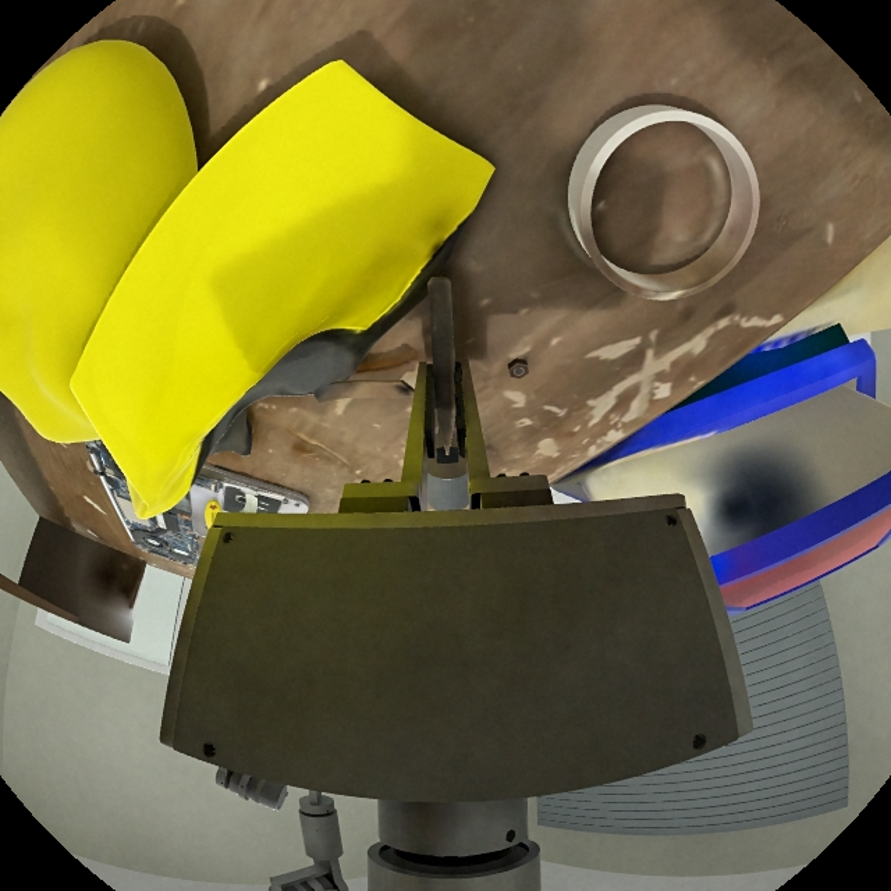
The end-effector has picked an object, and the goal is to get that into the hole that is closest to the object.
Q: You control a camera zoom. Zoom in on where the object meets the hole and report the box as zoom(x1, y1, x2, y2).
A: zoom(380, 400, 520, 540)
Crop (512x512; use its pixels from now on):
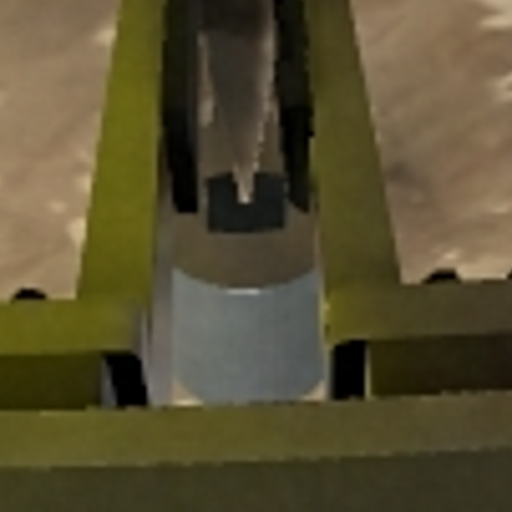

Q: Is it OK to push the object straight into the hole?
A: Not yet. Tilt the object's tail end 9 degrees nearer to the camera, pivoting on its leading end. Twist it 12 degrees anticlockwise, as seen from its tail end. Then guide it straight in.

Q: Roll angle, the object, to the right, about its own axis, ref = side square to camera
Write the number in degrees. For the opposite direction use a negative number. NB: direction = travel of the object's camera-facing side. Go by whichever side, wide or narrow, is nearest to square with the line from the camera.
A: -12

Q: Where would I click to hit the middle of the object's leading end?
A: [249, 185]

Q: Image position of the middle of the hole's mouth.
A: [246, 200]

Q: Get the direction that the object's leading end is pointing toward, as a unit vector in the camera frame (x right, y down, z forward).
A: [0.04, 0.71, 0.70]

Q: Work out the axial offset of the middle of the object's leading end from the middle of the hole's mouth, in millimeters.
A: 5.1 mm

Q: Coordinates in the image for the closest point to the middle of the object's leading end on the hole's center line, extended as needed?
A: [245, 183]

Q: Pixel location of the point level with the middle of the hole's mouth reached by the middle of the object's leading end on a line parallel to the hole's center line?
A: [250, 202]

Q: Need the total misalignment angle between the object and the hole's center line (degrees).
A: 9 degrees
